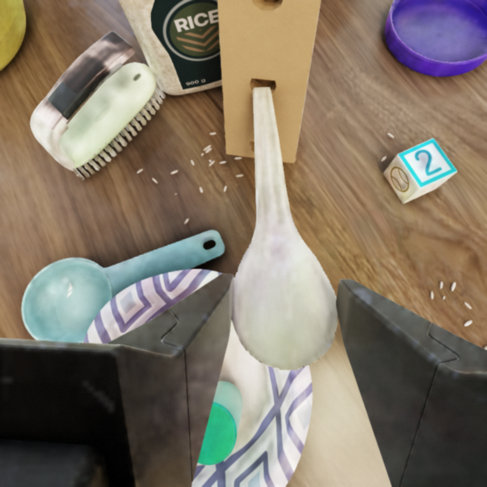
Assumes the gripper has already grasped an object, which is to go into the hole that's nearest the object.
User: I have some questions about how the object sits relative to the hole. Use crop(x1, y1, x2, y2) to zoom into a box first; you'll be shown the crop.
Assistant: crop(200, 60, 300, 160)
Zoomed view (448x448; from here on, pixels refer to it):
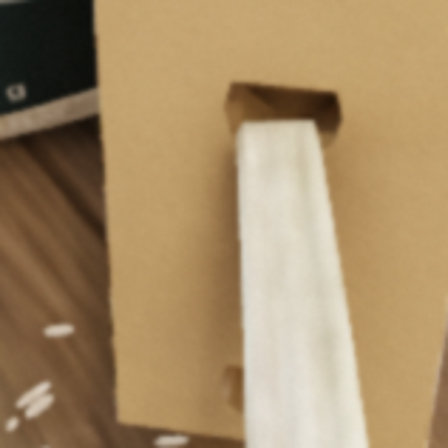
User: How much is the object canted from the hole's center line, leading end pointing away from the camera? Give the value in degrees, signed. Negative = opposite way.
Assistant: -1
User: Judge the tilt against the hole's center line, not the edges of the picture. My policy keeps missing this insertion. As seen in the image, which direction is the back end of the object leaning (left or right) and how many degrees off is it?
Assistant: Right, 15 degrees
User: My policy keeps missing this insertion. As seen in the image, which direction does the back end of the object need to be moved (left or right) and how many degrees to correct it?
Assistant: Left, 15 degrees
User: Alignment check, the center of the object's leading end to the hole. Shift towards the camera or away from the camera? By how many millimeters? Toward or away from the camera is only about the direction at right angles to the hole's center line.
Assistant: 0 mm
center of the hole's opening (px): x=282, y=122
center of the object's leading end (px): x=277, y=133
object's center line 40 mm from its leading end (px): x=299, y=353
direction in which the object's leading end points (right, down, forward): [-0.03, -0.85, 0.52]
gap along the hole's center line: 3 mm
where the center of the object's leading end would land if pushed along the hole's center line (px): x=281, y=122
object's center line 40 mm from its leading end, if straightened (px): x=212, y=320
